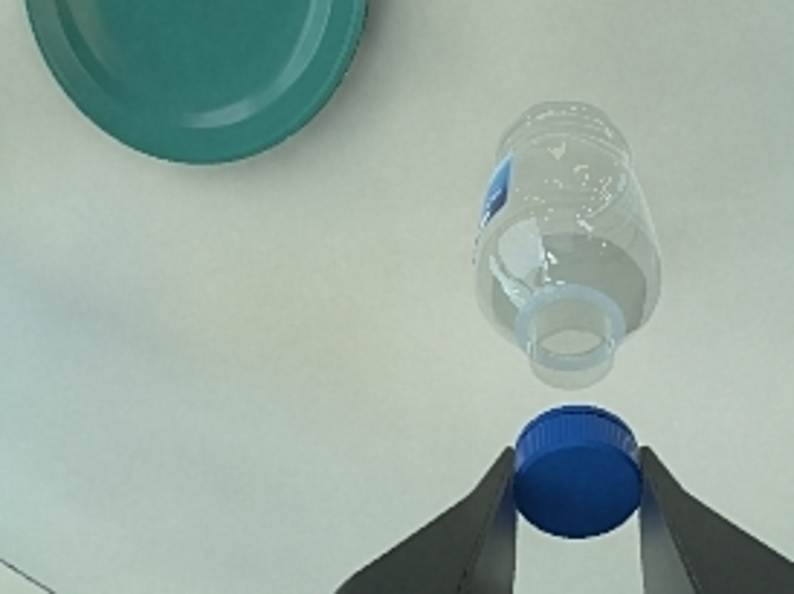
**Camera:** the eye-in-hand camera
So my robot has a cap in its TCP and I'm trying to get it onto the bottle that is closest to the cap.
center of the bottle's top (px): (571, 358)
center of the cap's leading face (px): (576, 455)
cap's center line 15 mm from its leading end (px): (578, 494)
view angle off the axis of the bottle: 40.9 degrees
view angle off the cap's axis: 36.5 degrees
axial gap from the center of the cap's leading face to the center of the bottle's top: 32.7 mm
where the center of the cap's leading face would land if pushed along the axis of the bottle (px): (572, 367)
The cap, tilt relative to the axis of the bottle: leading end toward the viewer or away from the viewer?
away
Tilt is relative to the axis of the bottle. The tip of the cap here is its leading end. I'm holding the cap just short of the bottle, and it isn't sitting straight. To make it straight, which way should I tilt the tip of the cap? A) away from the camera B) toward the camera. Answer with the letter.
B
